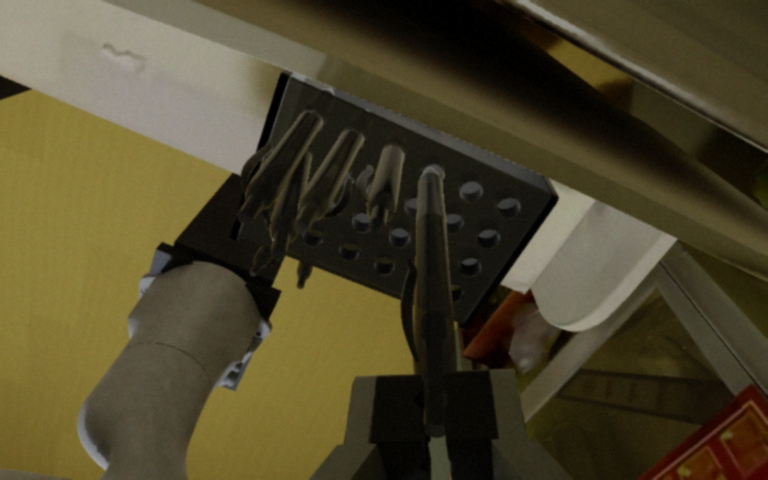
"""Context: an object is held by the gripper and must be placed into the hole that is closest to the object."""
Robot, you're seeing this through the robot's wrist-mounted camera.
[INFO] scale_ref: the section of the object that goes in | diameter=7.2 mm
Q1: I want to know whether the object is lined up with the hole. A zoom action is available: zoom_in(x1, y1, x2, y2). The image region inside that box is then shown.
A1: zoom_in(400, 120, 500, 220)
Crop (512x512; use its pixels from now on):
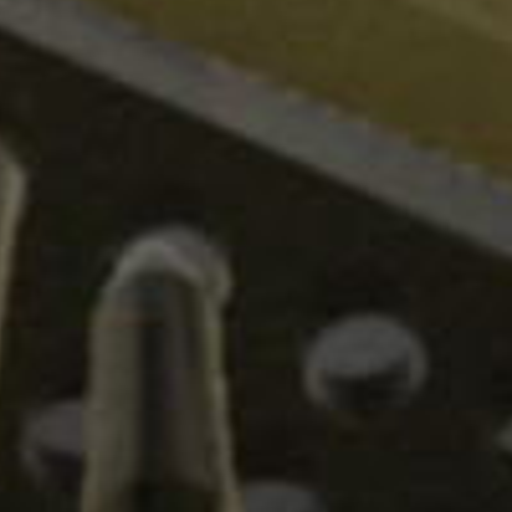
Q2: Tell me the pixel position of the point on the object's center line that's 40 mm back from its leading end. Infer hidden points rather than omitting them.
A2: (158, 451)
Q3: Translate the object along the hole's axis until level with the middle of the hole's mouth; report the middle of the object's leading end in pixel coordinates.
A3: (151, 222)
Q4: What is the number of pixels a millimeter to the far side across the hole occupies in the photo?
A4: 10.1
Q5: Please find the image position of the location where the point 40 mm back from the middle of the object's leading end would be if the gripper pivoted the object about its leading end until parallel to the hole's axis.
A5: (166, 459)
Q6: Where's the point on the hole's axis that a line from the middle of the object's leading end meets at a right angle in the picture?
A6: (171, 319)
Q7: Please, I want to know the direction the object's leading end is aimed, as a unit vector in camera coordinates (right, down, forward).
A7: [0.07, -0.49, 0.87]
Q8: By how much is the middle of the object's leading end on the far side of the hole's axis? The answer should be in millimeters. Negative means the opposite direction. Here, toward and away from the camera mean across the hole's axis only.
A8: -6
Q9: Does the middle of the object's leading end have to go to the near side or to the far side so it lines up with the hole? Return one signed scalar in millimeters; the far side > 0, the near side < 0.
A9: 6
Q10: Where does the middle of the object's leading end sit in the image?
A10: (153, 257)
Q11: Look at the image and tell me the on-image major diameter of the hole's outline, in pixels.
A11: 120 px
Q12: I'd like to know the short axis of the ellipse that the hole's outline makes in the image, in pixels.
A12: 109 px
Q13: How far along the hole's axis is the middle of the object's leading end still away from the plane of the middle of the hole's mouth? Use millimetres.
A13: 8 mm
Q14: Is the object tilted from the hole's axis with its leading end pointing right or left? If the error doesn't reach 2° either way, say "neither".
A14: neither
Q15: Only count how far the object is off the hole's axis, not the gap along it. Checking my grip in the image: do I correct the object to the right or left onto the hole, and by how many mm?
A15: Right, 1 mm
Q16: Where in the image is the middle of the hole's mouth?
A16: (169, 283)
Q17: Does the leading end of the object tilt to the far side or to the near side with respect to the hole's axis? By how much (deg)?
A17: Far side, 1°
